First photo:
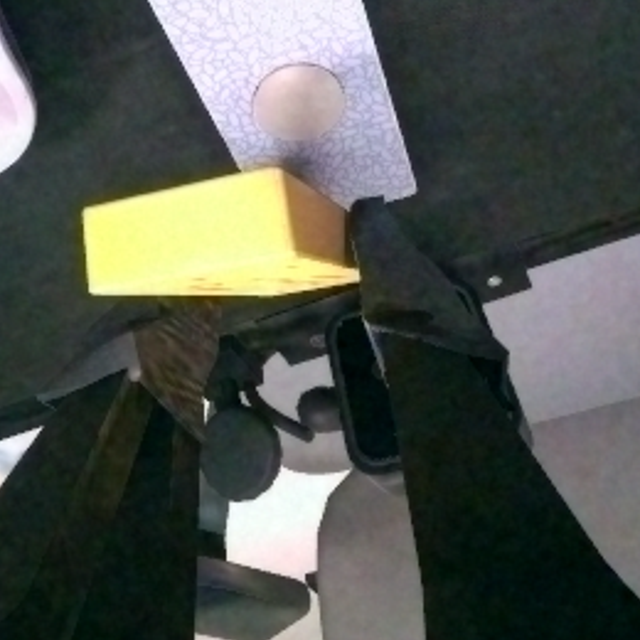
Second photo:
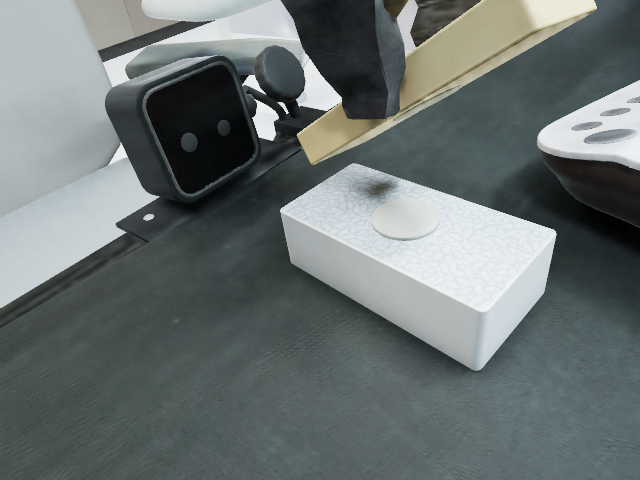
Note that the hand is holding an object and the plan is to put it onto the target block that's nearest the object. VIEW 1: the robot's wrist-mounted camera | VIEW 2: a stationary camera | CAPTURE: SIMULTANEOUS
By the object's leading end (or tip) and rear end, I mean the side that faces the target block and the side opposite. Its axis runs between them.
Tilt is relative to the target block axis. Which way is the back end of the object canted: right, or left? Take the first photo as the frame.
It's canted right.

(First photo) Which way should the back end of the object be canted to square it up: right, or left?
It should be canted left.

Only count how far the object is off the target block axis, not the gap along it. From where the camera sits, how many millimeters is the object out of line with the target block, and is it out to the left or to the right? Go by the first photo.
8 mm, to the left

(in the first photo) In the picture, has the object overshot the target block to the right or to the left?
It has overshot to the left.

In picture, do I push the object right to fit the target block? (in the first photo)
Yes

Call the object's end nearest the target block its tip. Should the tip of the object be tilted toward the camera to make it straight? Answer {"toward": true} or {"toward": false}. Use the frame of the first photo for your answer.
{"toward": false}

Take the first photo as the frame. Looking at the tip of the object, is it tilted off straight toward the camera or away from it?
Toward

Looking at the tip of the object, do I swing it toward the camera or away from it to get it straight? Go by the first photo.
Away
